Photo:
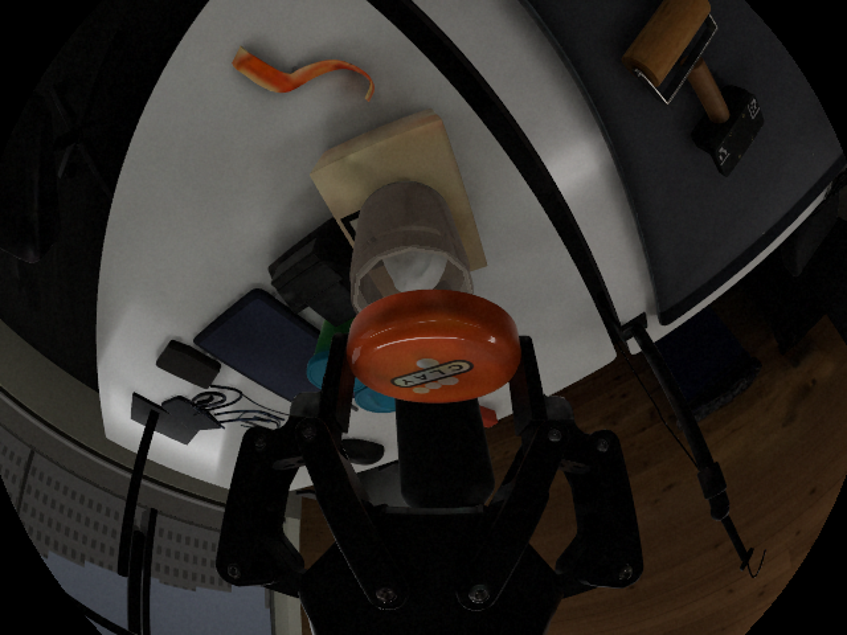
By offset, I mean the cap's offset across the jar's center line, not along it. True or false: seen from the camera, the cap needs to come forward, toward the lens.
False
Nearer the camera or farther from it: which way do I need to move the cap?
Farther from it.
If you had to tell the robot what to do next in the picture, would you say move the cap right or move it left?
I'd say move it left.
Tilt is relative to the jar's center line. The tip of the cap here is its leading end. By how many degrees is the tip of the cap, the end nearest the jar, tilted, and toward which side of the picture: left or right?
8° to the right
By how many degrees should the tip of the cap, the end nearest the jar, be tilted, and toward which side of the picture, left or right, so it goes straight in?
8° to the left
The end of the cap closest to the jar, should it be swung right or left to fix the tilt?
It should be swung left.
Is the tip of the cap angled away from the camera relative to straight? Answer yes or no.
no
